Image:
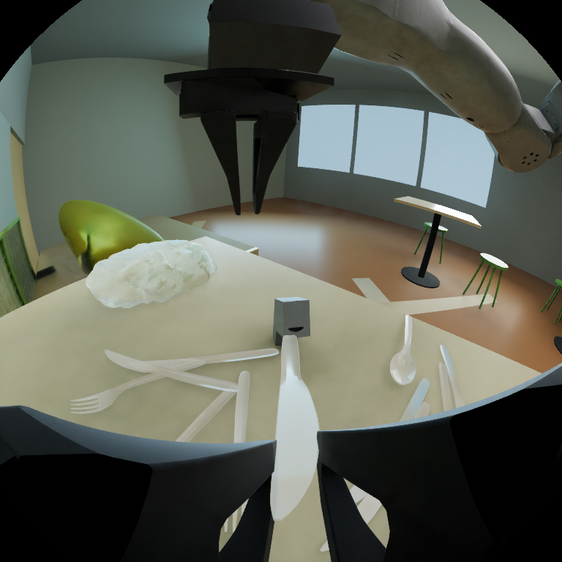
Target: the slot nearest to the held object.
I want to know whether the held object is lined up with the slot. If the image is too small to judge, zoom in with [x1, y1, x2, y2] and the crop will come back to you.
[230, 290, 330, 390]
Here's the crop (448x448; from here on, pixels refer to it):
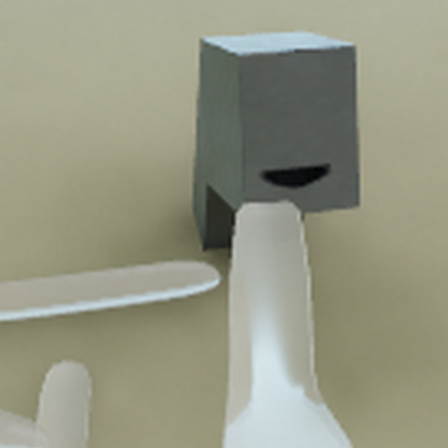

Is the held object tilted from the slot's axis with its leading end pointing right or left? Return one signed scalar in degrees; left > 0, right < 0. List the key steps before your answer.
Leading end at (267, 204)
50 mm back along its center line: (272, 294)
If it were straight, that would be at (357, 280)
The difference has a component of 81.1 px left
At about 6.38 px/mm, that's 81.1 / 6.38 = 12.7 mm
Its tail end leans asin(12.7 / 50) = 15° that way, so its leading end points right
So: -15

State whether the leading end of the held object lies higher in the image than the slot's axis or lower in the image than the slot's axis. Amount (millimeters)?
Lower, 2.6 mm

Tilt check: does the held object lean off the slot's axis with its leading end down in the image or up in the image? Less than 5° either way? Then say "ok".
ok
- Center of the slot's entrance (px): (296, 177)
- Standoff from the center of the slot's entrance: 10.3 mm
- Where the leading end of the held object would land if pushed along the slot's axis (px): (254, 192)
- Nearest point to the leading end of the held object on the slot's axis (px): (311, 188)
